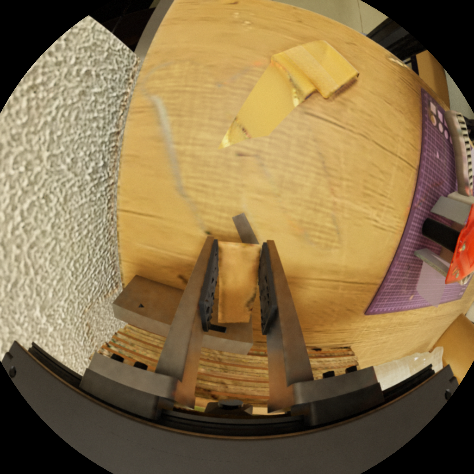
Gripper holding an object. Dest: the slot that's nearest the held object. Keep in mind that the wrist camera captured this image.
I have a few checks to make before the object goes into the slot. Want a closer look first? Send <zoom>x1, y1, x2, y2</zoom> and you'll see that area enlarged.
<zoom>150, 230, 300, 380</zoom>
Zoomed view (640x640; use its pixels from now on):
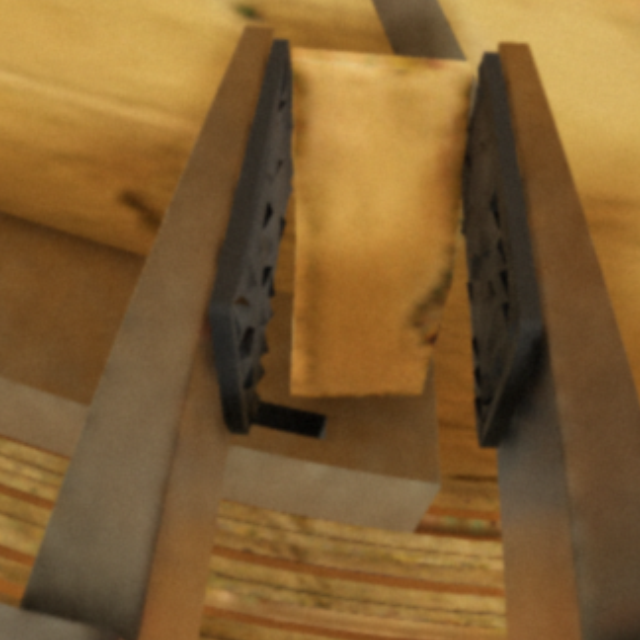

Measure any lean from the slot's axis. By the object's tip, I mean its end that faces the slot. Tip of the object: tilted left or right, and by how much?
Right by 10°

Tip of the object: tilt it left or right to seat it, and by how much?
Left by 10°

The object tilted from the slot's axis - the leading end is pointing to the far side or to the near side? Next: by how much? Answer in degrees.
11° to the far side

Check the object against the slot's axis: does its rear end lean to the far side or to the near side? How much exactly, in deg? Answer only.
11° to the near side

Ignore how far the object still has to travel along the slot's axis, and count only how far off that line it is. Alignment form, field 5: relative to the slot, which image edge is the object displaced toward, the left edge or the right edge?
Right edge

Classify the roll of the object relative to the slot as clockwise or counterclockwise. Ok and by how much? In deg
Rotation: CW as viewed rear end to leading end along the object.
7° counterclockwise

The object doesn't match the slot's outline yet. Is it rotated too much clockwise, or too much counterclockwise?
It's rotated too much counterclockwise.

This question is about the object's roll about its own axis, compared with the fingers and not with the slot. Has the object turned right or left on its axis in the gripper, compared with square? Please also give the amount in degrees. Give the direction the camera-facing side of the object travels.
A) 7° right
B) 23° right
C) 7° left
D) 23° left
A

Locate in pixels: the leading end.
(356, 391)

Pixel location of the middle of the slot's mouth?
(255, 412)

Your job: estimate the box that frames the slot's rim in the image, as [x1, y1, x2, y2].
[181, 383, 327, 439]

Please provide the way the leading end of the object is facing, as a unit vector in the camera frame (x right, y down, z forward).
[-0.07, 0.86, 0.50]

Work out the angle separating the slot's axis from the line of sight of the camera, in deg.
40

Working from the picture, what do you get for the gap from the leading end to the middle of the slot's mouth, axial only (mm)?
12.4

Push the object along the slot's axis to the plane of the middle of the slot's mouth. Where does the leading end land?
(340, 430)
